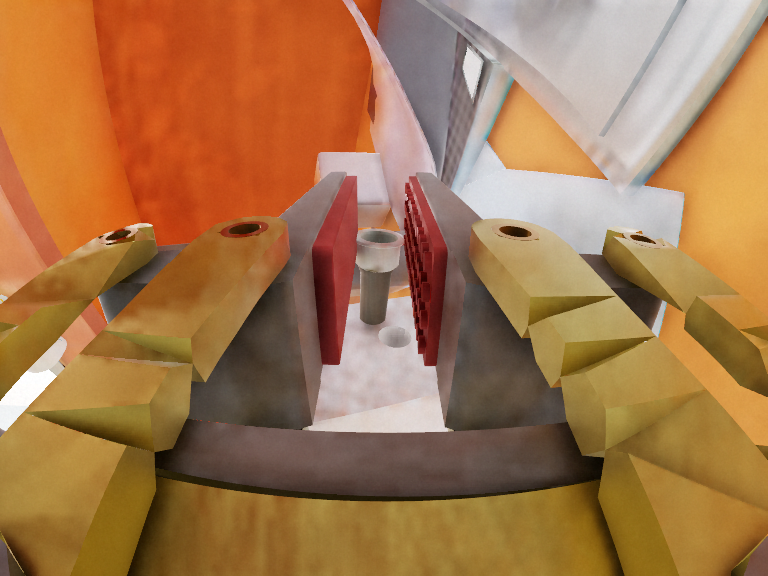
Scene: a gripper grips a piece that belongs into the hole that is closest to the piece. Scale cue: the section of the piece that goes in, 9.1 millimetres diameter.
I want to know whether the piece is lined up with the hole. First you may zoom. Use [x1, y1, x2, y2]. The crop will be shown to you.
[270, 230, 460, 420]
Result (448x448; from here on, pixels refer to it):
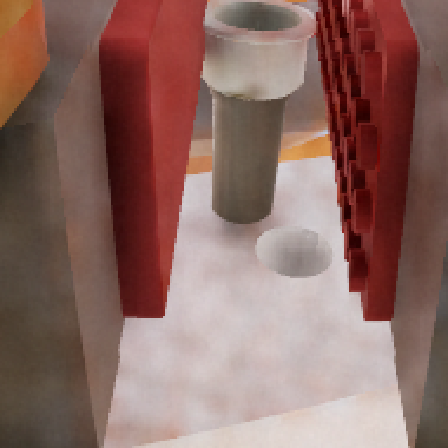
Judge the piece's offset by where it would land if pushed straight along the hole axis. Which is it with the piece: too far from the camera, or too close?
Too far from the camera, 5.7 mm.
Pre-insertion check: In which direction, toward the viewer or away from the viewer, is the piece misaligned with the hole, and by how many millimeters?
Away from the viewer, 5.7 mm
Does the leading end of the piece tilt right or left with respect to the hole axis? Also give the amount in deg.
Right, 2 degrees
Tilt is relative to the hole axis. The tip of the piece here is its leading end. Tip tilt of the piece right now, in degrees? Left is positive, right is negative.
-2°
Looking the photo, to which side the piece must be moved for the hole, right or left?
Right
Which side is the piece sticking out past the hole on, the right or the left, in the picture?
left
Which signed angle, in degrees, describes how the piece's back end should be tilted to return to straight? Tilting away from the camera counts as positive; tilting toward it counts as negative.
-7°
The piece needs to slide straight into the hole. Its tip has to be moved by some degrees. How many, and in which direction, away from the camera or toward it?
7 degrees, away from the camera.
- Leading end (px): (241, 209)
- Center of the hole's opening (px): (294, 251)
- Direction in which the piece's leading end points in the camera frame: [-0.08, 0.89, 0.45]
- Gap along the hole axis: 0.0011 m
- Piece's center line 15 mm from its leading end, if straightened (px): (252, 115)
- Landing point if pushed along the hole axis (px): (240, 216)
